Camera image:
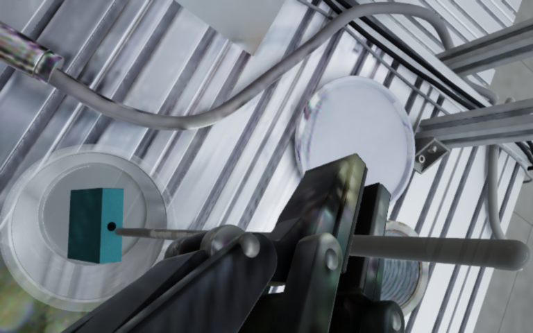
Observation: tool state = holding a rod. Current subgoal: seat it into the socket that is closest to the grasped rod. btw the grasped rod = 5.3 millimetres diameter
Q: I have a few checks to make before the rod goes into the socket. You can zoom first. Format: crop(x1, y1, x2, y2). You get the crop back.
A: crop(90, 180, 190, 280)
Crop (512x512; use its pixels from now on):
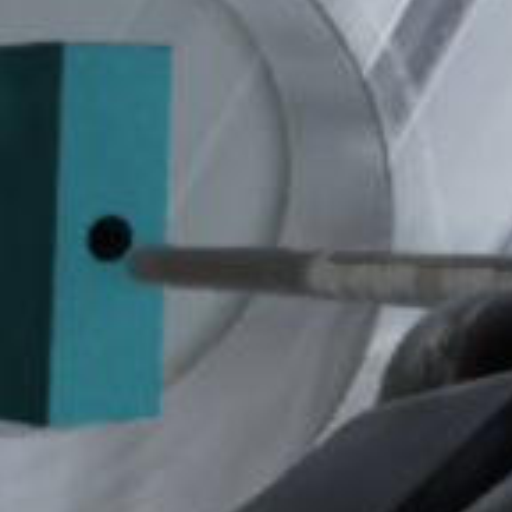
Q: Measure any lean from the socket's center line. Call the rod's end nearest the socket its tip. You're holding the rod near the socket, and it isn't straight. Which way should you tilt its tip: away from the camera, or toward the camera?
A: toward
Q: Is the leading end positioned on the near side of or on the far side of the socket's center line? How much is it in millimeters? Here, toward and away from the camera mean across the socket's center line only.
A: 4.4 mm to the far side
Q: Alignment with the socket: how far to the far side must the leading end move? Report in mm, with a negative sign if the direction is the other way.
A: -4.4
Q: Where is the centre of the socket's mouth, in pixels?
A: [109, 238]
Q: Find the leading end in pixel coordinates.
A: [143, 264]
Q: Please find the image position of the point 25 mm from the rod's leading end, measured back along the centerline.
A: [202, 268]
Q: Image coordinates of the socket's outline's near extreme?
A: [86, 237]
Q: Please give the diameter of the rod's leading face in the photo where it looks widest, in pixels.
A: 38
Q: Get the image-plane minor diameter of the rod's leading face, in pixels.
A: 35
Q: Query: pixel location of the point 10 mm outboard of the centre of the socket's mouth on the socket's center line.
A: [148, 240]
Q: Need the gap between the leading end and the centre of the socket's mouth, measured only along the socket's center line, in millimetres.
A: 1.3
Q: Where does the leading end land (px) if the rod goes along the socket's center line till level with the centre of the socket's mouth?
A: [138, 264]
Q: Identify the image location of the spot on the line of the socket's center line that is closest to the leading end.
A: [114, 239]
